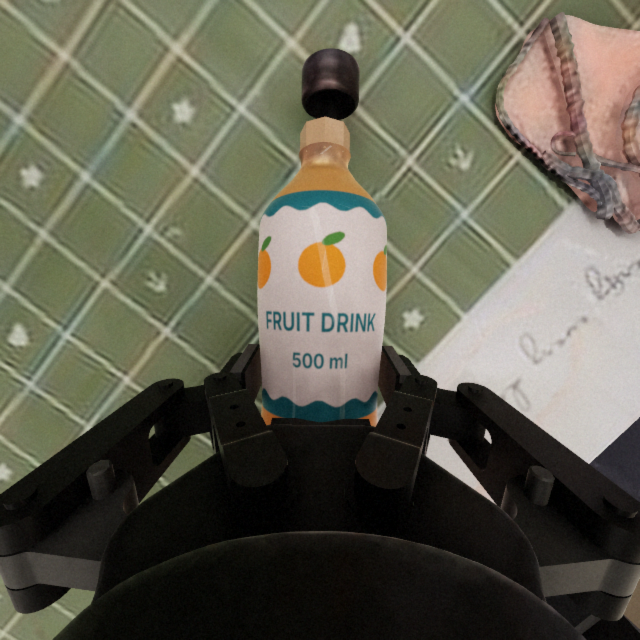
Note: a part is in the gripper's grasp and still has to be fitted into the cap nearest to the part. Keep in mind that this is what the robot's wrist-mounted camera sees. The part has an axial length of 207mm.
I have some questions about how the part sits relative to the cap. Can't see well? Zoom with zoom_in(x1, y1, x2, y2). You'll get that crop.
zoom_in(150, 0, 480, 330)
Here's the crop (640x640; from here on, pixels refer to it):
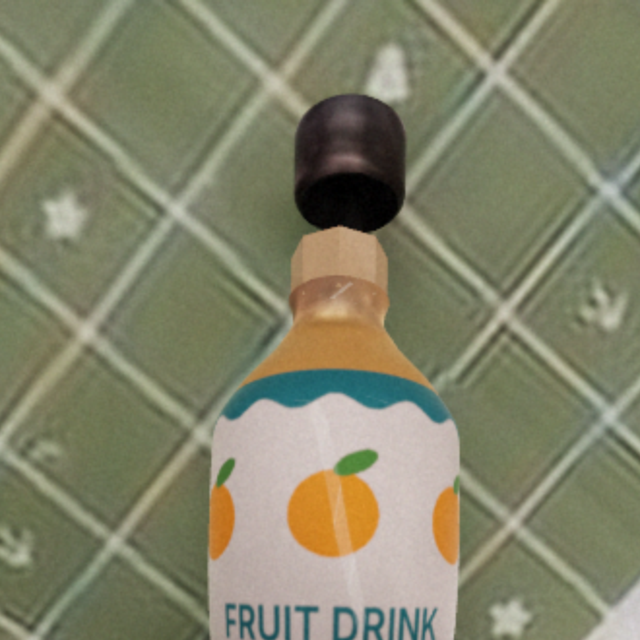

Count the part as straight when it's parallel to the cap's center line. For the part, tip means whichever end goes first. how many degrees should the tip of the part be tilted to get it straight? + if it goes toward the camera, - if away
+5°

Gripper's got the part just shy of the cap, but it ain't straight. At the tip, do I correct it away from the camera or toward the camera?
Toward

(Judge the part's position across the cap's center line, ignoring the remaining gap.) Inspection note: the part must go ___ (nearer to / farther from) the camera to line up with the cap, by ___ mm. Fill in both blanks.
Farther from, 9 mm

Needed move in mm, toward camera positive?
-9 mm

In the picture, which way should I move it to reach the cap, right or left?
right

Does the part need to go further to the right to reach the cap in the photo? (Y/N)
Y

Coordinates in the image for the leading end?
(339, 258)

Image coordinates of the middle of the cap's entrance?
(349, 206)

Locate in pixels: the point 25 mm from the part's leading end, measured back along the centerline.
(337, 357)

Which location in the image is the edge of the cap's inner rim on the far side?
(348, 234)

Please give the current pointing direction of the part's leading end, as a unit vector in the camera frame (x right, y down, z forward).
[0.02, -1.00, -0.04]

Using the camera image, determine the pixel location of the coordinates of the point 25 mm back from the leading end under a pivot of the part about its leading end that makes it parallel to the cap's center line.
(337, 360)

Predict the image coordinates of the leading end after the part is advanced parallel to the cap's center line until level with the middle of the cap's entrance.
(340, 185)
